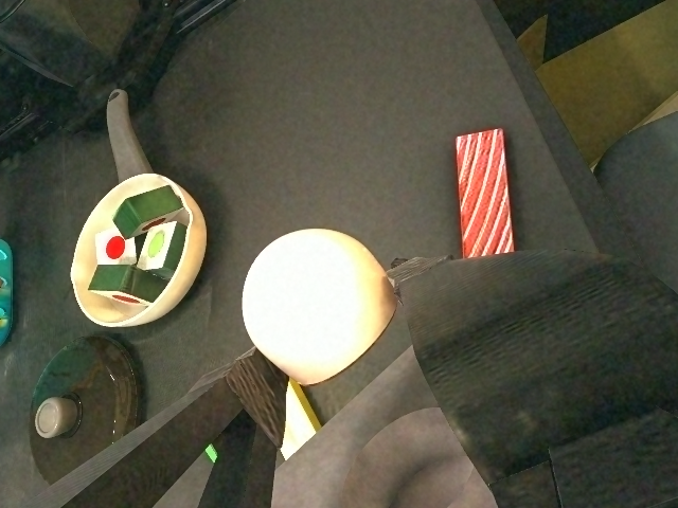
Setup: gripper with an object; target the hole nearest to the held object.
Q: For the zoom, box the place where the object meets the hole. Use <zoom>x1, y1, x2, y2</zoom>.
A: <zoom>150, 88, 570, 508</zoom>
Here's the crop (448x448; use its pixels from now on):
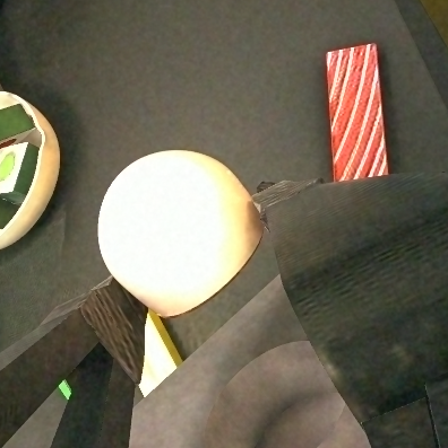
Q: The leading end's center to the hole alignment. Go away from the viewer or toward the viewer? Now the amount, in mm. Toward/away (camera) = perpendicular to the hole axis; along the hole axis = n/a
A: 6 mm toward
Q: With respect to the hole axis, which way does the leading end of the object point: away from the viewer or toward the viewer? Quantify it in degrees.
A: 4° away
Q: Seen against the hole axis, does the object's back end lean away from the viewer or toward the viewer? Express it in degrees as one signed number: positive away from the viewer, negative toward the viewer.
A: -4
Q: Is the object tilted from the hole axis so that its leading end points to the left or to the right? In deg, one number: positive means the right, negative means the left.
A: 8
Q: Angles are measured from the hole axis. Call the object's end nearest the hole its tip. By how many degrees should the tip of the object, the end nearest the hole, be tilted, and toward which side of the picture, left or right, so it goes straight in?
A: 8° to the left
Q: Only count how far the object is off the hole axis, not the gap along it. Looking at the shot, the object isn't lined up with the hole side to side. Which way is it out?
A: Right
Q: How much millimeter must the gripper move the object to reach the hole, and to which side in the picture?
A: 7 mm to the left
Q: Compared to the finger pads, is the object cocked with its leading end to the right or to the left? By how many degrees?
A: 10° right
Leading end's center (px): (209, 262)
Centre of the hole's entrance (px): (272, 400)
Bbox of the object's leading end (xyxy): [155, 212, 268, 320]
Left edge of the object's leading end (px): (155, 312)
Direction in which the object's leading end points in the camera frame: [0.64, 0.74, 0.21]
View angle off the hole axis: 55°
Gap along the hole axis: 36 mm
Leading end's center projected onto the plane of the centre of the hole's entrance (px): (284, 371)
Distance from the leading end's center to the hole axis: 9 mm
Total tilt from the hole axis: 9°
